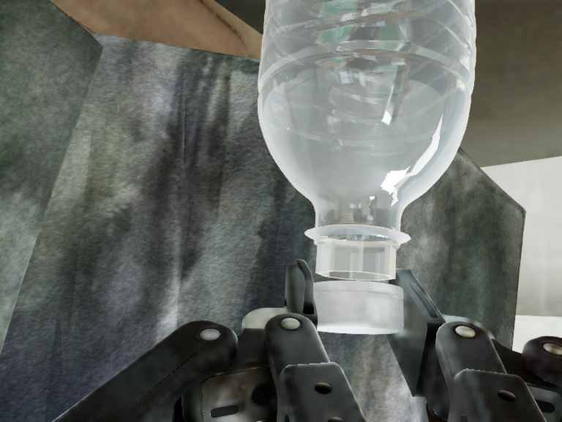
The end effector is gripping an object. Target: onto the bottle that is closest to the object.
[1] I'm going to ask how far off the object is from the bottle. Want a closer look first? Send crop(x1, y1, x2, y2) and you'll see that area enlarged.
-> crop(270, 210, 430, 370)
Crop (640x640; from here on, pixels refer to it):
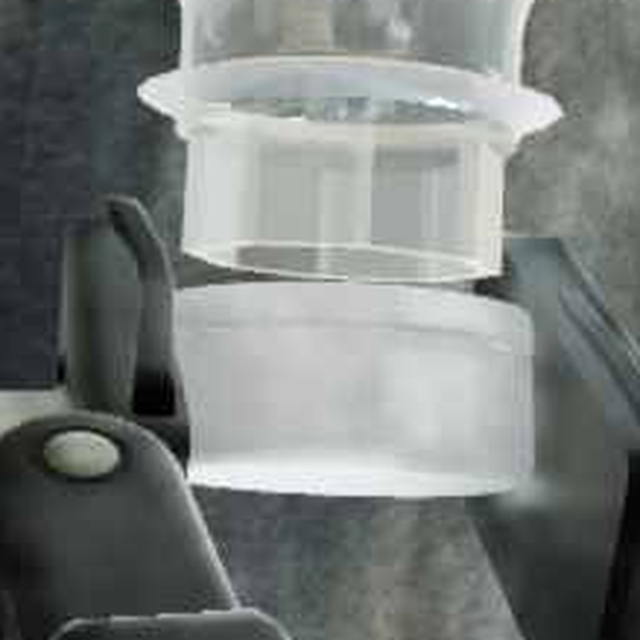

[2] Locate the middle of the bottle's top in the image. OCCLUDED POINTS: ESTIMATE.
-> (342, 263)

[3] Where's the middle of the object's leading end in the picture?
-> (334, 313)

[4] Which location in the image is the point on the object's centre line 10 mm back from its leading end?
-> (333, 451)

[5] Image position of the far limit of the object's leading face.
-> (333, 340)

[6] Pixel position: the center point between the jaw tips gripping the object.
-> (301, 337)

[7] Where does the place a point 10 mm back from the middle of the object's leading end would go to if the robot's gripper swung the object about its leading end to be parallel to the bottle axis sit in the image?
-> (328, 451)

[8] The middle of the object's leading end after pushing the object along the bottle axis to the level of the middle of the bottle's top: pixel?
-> (336, 266)

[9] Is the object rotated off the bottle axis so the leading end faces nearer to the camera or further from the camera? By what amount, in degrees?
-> further, 3 degrees

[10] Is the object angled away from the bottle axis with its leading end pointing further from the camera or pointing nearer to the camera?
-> further

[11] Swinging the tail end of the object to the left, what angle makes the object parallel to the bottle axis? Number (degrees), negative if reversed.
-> +2

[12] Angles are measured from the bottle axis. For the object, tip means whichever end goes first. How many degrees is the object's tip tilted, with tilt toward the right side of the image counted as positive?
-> -2°
